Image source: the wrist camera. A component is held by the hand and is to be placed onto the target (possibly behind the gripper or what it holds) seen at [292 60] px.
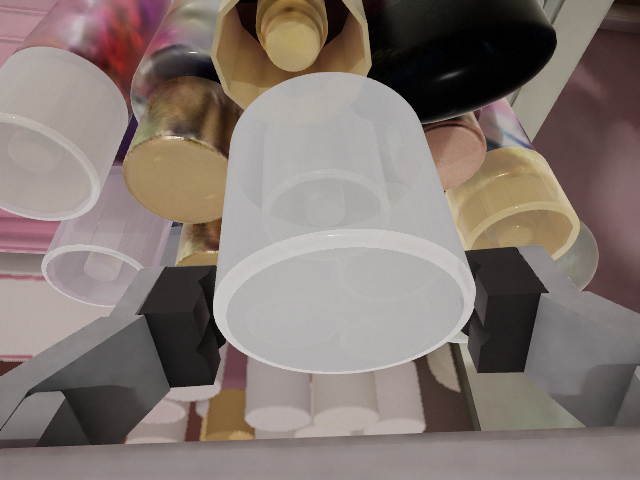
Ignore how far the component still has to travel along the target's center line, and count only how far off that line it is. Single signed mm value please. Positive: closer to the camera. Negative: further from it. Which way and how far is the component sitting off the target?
-13.3
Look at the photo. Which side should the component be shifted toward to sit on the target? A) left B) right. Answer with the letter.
A
